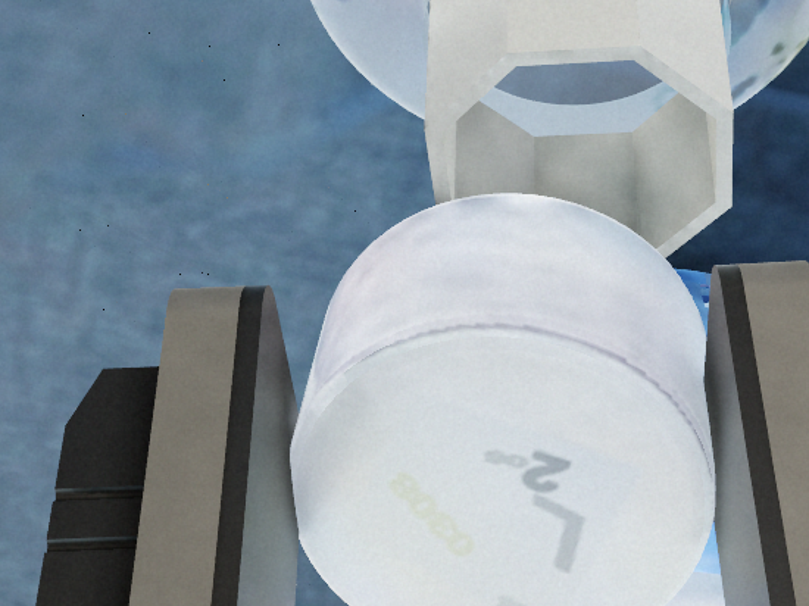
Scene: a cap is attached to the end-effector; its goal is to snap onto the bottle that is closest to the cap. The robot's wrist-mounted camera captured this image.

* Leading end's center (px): (516, 356)
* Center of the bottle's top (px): (579, 170)
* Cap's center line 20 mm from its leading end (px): (501, 498)
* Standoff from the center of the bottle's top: 0.010 m
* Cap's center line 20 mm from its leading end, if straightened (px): (518, 542)
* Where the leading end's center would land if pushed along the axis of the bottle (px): (515, 273)

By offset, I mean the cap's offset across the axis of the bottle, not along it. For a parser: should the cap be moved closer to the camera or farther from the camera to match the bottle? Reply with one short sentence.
It should be moved closer to the camera.

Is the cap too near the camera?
No

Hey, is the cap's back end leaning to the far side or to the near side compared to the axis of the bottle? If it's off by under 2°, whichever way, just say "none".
Near side

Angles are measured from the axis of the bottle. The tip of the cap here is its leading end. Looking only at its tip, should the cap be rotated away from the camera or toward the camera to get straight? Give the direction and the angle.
Toward the camera, 14°

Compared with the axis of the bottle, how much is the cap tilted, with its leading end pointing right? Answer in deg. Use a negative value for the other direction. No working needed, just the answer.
3

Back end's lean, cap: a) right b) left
b
